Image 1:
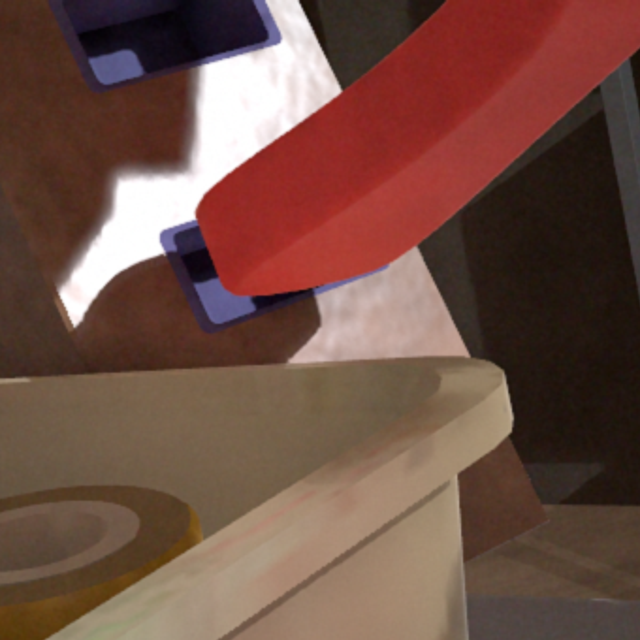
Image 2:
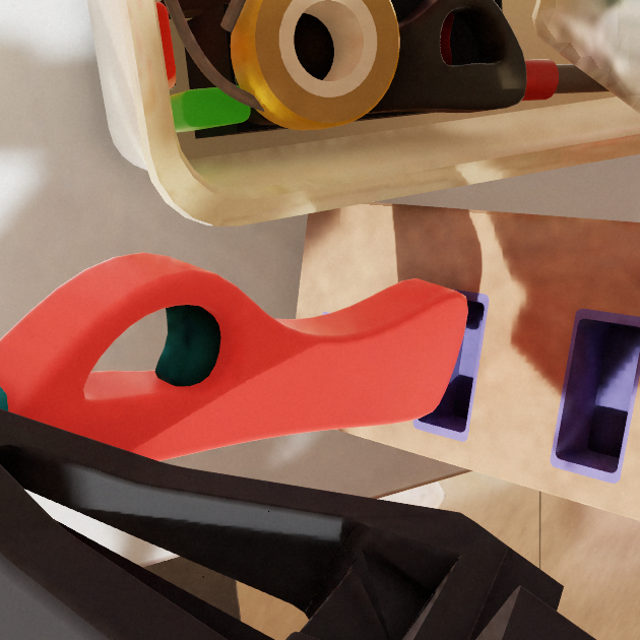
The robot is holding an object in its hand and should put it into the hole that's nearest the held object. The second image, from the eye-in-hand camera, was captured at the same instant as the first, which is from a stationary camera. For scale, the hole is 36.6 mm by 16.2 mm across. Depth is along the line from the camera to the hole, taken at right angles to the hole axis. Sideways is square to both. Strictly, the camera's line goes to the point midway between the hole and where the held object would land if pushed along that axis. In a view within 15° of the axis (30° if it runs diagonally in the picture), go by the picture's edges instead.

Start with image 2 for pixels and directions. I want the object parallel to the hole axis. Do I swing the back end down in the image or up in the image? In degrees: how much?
Up, 1 degree
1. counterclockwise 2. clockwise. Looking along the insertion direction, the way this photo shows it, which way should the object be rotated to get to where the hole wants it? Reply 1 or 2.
1
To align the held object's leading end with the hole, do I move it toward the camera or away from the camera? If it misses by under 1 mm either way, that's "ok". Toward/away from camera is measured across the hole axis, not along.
ok
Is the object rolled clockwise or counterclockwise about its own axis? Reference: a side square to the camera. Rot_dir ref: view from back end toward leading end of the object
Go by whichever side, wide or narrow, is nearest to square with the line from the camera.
Clockwise
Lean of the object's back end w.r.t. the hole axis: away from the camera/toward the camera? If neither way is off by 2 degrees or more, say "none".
Toward
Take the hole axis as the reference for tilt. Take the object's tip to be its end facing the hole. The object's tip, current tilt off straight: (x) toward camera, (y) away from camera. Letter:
y
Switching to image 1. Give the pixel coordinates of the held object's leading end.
[278, 251]
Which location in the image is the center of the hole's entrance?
[278, 250]
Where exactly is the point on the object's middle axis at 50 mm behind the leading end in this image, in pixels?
[445, 95]
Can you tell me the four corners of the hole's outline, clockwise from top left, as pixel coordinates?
[170, 234], [338, 178], [379, 264], [213, 326]
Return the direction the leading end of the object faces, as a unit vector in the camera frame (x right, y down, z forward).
[-0.44, 0.40, 0.80]
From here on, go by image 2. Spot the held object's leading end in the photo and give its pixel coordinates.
[436, 347]
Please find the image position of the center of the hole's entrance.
[449, 363]
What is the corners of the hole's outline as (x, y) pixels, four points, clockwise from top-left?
[434, 295], [485, 303], [464, 433], [416, 420]
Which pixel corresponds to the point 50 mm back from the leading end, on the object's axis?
[336, 354]
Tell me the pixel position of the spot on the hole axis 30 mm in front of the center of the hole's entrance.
[387, 368]
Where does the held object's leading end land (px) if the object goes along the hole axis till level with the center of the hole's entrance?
[447, 346]
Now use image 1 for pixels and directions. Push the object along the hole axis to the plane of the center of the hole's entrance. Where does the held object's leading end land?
[259, 265]
